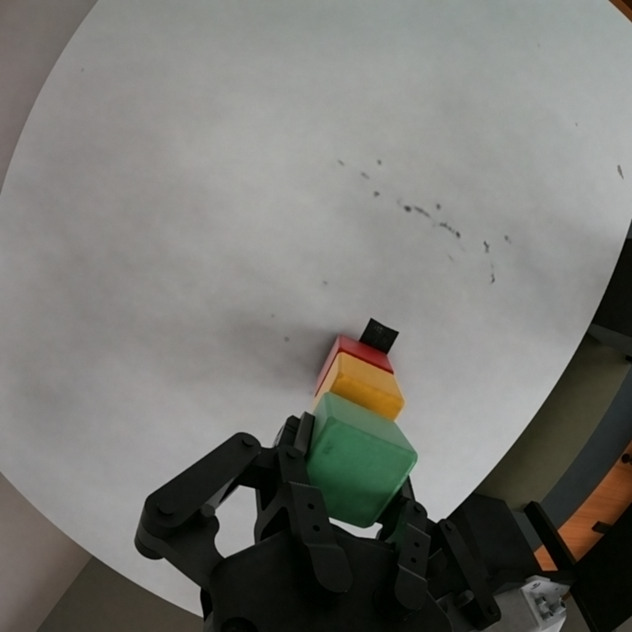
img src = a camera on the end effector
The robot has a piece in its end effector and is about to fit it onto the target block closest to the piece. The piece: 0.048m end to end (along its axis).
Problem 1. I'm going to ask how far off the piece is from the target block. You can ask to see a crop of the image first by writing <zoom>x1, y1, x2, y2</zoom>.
<zoom>260, 330, 450, 520</zoom>
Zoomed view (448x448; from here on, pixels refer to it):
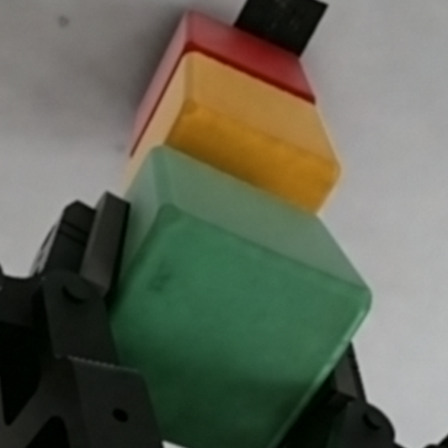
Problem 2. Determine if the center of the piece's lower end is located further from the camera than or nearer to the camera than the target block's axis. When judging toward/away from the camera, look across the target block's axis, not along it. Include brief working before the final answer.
Leading end at (194, 259), target block at (227, 210)
Gap along the axis ≈ 18.3 mm
Pushed straight on, it lands at (194, 222)
Its miss has a component of 11.0 px further from the camera
Scale that way ≈ 3.14 px/mm
Offset = 11.0 / 3.14 = 3.5 mm
Answer: Further
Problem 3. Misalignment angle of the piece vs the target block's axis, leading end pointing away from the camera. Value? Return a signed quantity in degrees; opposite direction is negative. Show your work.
If it were straight, the piece would be seen about 33° from end-on
It's seen about 25° from end-on
Its tail end leans 33 - 25 = 8° nearer to the camera, so its leading end points further from the camera
Answer: 8
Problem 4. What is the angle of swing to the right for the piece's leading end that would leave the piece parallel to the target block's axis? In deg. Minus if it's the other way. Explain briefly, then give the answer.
Leading end at (194, 259)
30 mm back along its center line: (207, 314)
If it were straight, that would be at (193, 333)
The difference has a component of 14.3 px to the right
At about 4.67 px/mm, that's 14.3 / 4.67 = 3.1 mm
Its tail end leans asin(3.1 / 30) = 6° that way, so its leading end points to the left
Answer: 6
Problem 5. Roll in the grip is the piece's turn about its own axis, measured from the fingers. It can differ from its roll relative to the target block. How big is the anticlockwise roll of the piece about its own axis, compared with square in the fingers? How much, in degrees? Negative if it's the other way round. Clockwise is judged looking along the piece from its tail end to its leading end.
2
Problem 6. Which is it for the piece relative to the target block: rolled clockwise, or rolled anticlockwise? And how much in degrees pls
2 degrees clockwise
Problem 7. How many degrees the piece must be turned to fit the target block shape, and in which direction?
2° counterclockwise
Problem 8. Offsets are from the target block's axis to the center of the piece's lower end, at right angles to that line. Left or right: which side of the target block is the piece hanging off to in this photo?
left
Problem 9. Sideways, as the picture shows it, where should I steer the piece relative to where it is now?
Further right
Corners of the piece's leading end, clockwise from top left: (153, 138), (321, 215), (229, 363), (67, 296)
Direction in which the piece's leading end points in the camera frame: [-0.01, -0.03, 1.00]
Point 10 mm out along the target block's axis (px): (228, 229)
